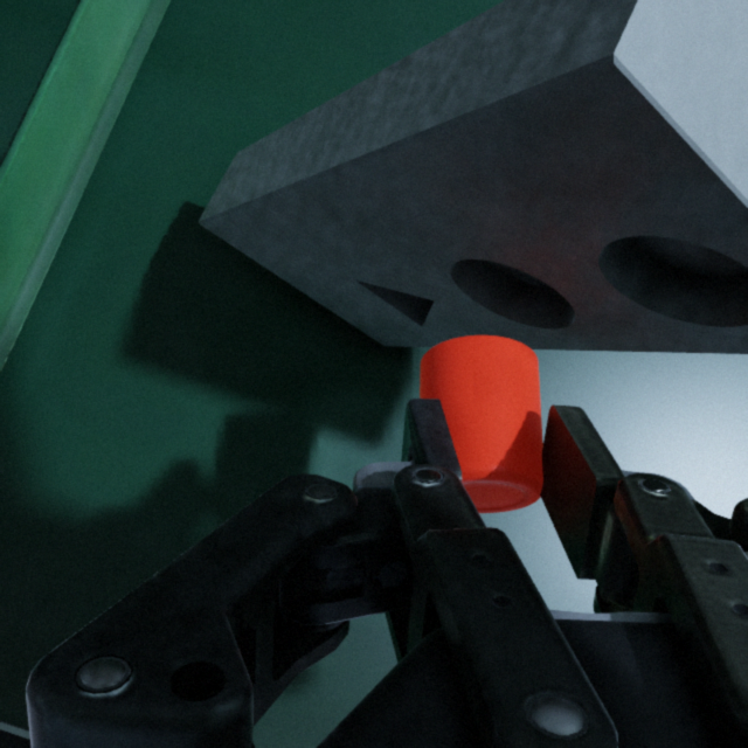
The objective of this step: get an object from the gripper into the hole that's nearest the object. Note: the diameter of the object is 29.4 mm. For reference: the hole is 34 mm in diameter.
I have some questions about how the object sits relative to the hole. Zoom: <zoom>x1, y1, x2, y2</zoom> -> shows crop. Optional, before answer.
<zoom>290, 130, 660, 500</zoom>
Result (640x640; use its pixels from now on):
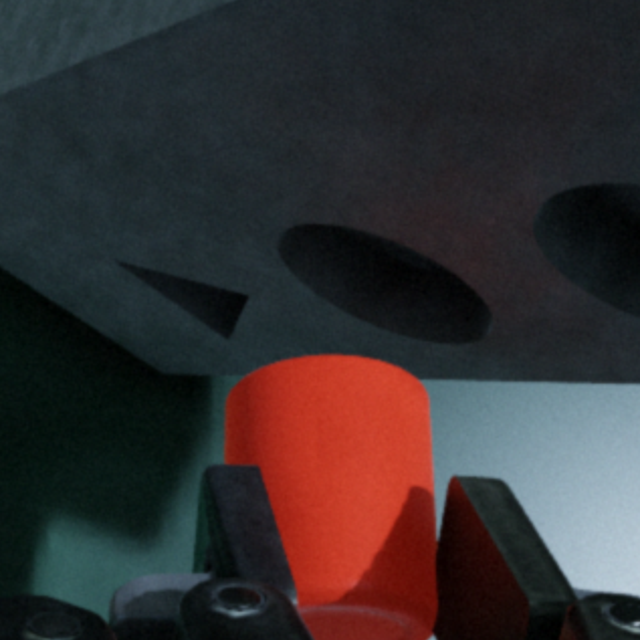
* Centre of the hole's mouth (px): [382, 286]
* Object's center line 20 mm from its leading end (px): [329, 529]
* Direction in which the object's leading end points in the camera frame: [0.04, -0.89, 0.45]
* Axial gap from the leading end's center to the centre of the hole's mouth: 0.020 m
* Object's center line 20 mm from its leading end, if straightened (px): [270, 525]
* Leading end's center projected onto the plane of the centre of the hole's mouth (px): [379, 286]
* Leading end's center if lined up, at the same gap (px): [329, 402]
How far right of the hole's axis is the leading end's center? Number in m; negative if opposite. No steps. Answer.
-0.001
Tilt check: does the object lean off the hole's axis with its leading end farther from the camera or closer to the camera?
Farther
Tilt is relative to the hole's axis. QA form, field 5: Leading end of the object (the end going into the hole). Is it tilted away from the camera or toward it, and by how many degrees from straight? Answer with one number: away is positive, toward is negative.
14°
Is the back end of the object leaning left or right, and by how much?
Right, 23°
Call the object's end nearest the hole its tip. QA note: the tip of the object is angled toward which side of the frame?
Left
